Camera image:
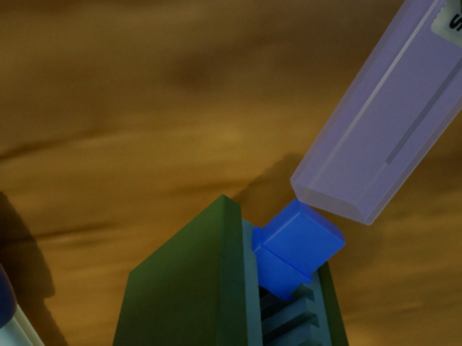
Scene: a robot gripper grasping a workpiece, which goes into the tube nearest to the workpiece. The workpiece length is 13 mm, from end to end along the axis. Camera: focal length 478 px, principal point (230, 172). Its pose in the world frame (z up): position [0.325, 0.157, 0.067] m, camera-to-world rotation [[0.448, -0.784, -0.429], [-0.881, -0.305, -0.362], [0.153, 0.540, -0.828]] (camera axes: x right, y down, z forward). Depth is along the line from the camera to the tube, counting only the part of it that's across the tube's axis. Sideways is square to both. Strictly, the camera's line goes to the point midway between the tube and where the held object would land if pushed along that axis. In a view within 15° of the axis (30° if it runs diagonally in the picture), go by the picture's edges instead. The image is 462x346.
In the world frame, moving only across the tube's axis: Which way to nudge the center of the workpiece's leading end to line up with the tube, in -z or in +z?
+z
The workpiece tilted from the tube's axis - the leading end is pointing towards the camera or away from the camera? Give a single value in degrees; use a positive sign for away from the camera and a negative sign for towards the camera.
+7
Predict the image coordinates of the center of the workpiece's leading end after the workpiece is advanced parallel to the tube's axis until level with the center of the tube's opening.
(343, 190)
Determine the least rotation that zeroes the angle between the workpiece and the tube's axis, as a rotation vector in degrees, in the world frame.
[0, 2, 14]
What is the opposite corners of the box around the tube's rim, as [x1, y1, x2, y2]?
[292, 182, 366, 223]
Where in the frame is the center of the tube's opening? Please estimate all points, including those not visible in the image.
(329, 202)
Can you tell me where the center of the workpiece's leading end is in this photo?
(321, 220)
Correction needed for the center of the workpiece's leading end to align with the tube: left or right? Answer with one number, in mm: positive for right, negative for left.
-0.5
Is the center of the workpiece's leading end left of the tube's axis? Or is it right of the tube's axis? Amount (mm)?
0.5 mm right
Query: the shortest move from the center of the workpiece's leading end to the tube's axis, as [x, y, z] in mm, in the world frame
[0.0, 4.1, 4.8]
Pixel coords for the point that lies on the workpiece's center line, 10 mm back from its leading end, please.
(271, 264)
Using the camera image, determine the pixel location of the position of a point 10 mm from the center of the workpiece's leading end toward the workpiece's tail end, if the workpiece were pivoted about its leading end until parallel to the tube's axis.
(285, 271)
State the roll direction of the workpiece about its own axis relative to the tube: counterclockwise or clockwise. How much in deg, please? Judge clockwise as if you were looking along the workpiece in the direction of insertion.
8° counterclockwise
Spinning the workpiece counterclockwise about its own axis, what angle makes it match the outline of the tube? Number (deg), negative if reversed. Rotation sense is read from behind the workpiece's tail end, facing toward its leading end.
-8
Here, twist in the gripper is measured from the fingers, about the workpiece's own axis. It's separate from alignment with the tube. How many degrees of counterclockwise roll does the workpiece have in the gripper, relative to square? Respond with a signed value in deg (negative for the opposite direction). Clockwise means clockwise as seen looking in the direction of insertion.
+7
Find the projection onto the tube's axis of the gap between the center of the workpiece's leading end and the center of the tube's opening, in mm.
5.4
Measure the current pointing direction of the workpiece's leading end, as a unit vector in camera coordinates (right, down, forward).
[0.65, -0.67, -0.35]
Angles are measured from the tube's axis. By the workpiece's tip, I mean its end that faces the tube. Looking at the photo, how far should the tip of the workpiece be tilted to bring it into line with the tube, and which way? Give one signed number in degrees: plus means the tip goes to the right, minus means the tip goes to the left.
-12°
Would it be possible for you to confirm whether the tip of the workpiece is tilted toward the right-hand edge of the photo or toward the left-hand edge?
It is tilted toward the right-hand edge.
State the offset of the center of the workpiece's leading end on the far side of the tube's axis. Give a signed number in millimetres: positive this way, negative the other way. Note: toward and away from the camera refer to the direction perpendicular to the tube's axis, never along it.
+6.3
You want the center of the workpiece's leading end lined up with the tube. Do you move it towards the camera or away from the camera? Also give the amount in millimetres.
6.3 mm towards
